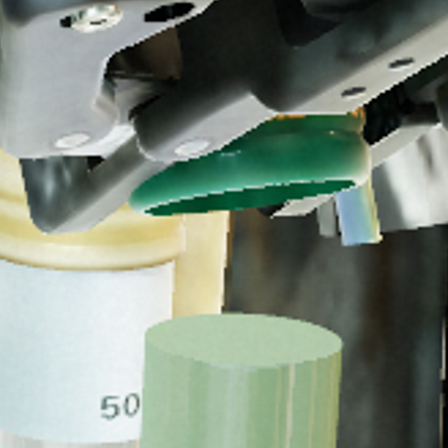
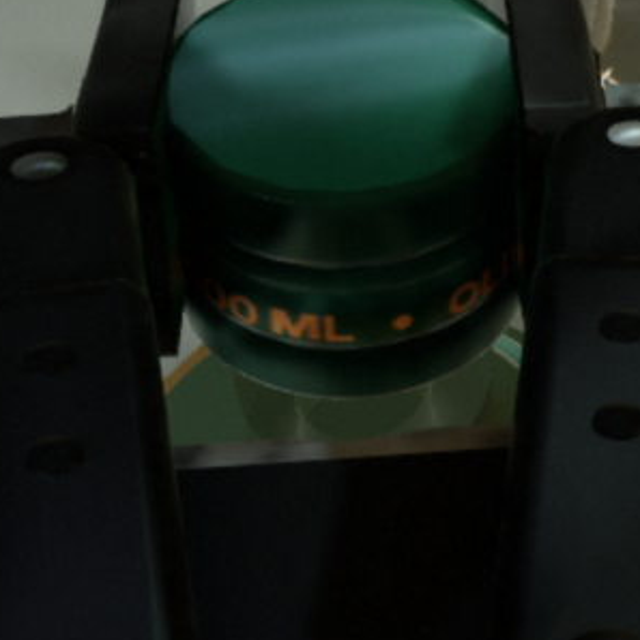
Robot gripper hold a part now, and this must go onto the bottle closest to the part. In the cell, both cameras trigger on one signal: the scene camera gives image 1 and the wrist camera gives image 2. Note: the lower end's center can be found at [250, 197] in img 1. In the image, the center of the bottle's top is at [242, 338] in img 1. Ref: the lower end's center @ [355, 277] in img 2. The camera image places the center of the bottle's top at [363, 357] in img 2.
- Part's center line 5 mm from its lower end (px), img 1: [245, 159]
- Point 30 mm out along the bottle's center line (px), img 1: [254, 110]
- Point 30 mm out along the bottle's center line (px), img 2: [351, 218]
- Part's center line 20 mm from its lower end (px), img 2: [346, 103]
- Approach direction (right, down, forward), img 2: [-0.06, 0.52, 0.85]
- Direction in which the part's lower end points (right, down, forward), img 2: [-0.03, 0.79, 0.61]
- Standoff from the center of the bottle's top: 18.6 mm
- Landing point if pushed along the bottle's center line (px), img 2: [362, 358]
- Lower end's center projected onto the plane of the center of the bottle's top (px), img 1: [242, 338]

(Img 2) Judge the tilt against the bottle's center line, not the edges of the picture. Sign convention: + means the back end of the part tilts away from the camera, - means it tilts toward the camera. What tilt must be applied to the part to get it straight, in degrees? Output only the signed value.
-20.8

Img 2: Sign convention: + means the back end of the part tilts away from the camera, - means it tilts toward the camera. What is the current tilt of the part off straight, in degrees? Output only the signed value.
+20.8

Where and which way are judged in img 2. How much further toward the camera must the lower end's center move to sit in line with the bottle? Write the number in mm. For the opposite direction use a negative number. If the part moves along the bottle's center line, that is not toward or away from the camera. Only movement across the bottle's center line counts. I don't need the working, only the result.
-0.1

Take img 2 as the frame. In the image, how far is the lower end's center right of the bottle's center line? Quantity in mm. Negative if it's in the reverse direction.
-0.1

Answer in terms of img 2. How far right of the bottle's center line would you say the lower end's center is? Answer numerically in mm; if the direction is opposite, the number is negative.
-0.1

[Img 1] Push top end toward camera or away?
toward

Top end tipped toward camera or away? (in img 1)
away
